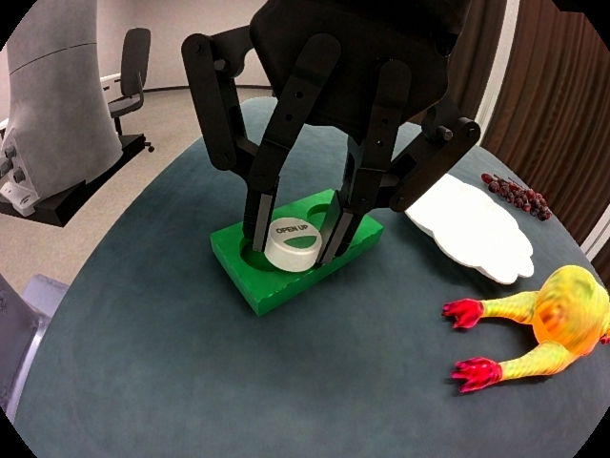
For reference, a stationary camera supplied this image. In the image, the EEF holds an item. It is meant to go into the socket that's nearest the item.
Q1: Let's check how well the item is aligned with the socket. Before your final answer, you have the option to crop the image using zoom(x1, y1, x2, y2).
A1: zoom(210, 170, 400, 360)
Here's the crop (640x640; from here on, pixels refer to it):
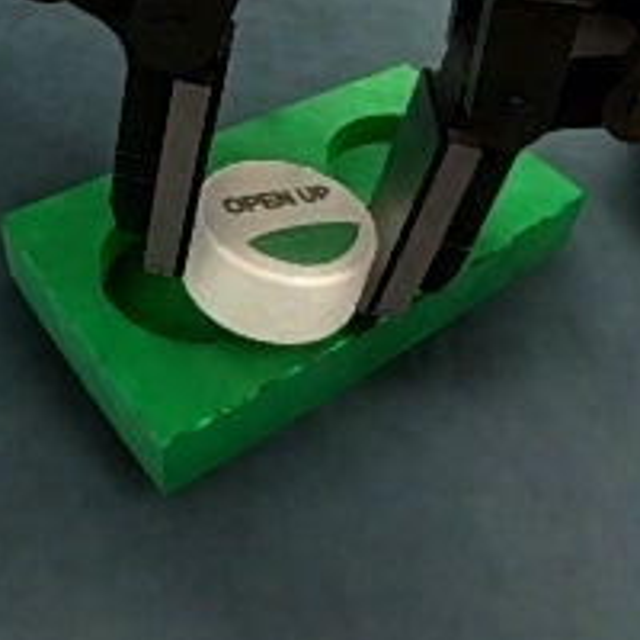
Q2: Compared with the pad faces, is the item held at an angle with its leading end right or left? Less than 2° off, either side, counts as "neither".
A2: neither
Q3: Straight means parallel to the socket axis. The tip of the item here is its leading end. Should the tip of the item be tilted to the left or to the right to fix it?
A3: The tip should be tilted to the right.
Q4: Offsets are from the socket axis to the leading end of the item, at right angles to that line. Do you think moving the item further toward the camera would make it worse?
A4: Yes
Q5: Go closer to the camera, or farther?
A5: Farther.
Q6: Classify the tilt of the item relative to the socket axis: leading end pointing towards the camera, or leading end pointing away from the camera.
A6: Towards
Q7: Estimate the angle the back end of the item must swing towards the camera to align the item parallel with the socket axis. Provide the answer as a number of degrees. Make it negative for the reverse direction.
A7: +4
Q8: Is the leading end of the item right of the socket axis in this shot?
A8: Yes
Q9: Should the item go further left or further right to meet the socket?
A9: left
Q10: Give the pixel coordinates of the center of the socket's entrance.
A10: (199, 262)
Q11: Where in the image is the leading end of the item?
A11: (270, 275)
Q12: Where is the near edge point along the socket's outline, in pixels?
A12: (190, 342)
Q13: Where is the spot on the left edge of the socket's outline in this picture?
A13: (99, 253)
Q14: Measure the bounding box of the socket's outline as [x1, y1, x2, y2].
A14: [98, 194, 301, 342]
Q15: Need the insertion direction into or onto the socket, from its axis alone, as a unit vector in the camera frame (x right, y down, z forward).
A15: [-0.13, 0.75, 0.65]
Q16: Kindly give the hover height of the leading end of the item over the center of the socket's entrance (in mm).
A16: 2.8
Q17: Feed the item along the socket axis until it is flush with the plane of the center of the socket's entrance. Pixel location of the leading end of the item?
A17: (269, 286)
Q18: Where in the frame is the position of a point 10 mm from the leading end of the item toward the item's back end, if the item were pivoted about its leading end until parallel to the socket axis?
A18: (275, 234)
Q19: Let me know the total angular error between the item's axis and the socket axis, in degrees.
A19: 8
